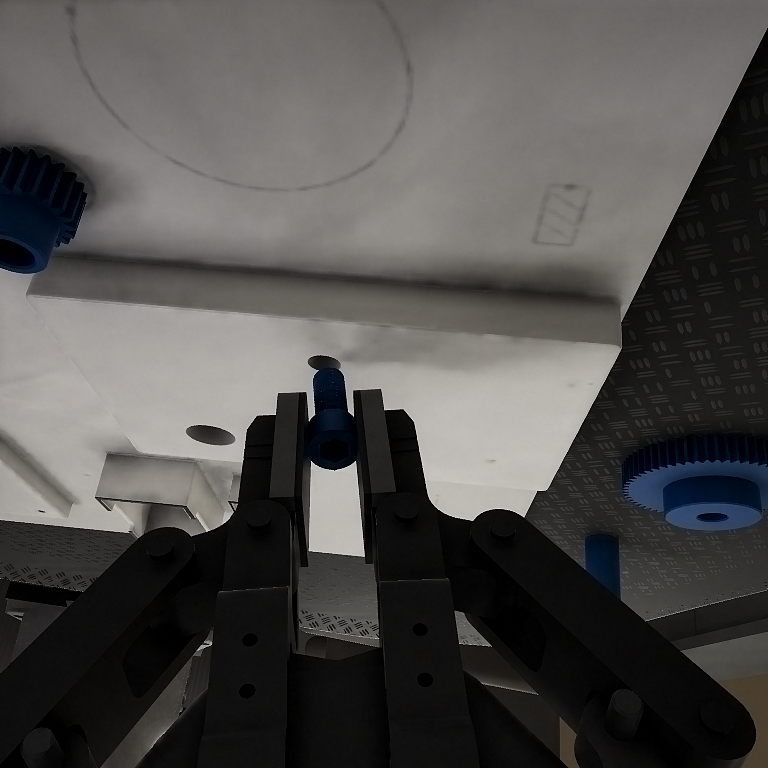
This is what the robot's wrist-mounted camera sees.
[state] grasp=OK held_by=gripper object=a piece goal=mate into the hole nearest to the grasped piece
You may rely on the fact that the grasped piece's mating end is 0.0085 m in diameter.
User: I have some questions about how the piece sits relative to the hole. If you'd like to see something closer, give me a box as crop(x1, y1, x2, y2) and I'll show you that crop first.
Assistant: crop(220, 330, 400, 510)
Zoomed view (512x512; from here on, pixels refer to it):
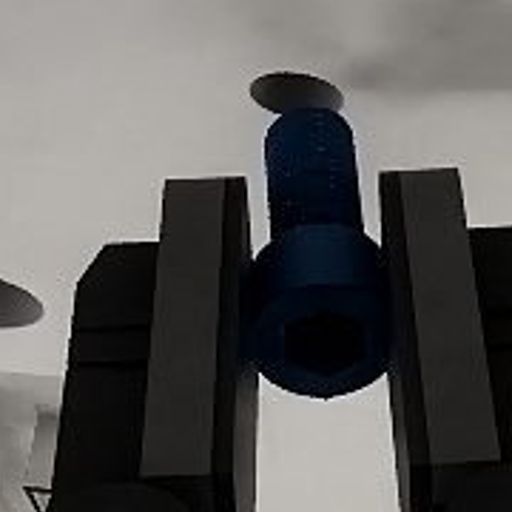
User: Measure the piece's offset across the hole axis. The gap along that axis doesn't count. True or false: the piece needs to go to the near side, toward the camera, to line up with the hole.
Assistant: False
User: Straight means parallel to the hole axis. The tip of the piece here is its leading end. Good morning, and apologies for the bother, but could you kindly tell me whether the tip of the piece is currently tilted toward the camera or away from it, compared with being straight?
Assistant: Away
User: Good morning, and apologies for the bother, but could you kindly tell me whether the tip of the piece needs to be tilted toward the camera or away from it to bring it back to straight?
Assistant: Toward
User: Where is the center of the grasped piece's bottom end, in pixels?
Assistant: (308, 138)
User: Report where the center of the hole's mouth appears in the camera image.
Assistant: (296, 97)
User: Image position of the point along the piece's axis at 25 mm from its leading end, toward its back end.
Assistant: (322, 314)
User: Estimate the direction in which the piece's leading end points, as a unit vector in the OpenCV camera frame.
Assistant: [-0.10, -0.60, 0.80]
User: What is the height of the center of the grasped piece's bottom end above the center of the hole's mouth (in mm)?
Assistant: 6.6 mm
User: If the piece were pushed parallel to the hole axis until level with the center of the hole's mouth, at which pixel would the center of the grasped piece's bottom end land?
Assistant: (318, 76)
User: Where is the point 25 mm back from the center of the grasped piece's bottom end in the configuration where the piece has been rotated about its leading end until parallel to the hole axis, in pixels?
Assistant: (270, 390)
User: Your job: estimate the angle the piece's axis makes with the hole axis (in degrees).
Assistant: 28°
